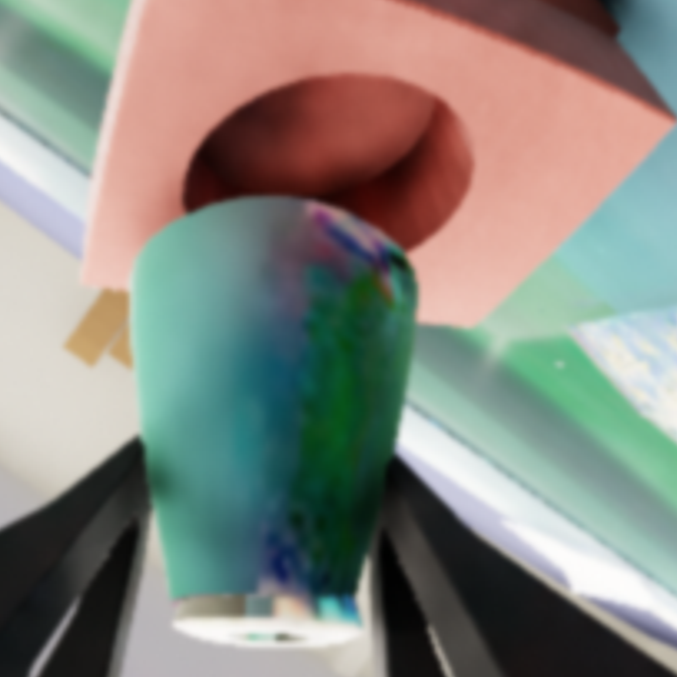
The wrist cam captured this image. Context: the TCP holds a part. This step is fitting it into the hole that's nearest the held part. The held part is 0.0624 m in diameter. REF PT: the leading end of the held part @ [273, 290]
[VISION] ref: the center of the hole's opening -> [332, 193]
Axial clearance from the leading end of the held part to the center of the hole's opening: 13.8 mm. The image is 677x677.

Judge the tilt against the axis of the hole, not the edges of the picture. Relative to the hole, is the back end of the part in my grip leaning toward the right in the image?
No
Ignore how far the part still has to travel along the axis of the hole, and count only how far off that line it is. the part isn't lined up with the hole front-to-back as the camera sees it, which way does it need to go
forward, toward the camera
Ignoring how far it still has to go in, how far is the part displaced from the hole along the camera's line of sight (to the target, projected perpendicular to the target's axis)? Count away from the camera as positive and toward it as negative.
+12.6 mm
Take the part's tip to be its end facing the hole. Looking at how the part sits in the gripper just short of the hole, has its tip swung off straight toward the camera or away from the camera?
Its tip has swung 6° away from the camera.
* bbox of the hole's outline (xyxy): [183, 73, 474, 279]
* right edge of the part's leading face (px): [408, 280]
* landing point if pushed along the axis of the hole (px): [266, 241]
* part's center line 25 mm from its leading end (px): [269, 390]
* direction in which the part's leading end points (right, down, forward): [0.06, -0.77, 0.64]
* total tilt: 10 deg
